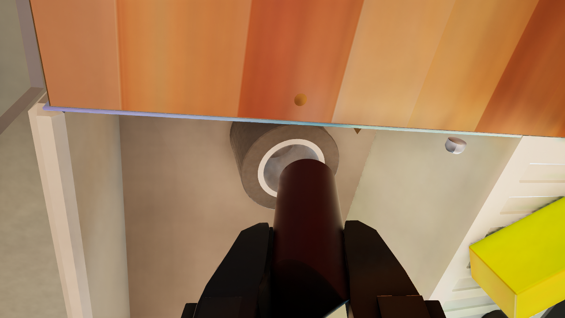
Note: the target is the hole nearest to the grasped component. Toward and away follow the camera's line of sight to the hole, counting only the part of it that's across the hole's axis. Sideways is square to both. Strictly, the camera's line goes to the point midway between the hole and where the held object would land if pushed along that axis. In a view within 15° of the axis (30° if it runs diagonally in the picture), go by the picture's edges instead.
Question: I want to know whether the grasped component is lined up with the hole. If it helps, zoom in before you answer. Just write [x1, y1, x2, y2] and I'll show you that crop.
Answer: [110, 8, 420, 318]
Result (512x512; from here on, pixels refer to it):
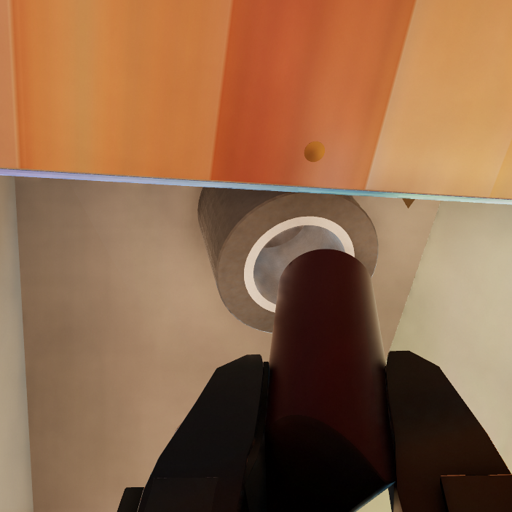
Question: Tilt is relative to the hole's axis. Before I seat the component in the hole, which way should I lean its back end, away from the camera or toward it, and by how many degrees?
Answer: Away from the camera, by 12.0 degrees.
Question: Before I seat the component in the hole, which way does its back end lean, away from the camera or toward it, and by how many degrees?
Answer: Toward the camera, by 12.0 degrees.
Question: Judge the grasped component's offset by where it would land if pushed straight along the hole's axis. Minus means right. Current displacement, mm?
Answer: -3 mm
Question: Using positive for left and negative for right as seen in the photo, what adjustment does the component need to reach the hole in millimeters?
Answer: +3 mm
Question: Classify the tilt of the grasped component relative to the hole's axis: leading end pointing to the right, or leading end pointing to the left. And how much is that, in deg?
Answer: right, 14.7 degrees
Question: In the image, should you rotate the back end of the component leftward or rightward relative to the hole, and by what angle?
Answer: Rightward, 14.7°
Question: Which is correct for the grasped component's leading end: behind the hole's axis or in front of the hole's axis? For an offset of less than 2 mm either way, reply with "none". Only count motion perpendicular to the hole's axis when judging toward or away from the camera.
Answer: in front
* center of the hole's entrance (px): (300, 267)
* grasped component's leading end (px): (325, 289)
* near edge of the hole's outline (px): (280, 232)
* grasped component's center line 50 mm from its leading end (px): (328, 415)
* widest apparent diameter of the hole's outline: 96 px
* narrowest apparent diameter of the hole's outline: 77 px
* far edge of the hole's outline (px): (318, 299)
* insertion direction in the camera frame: [-0.26, -0.50, 0.82]
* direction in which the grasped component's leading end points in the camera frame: [0.05, -0.46, 0.89]
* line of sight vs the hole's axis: 37.2 degrees
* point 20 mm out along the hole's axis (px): (320, 304)
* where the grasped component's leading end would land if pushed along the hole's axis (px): (306, 256)
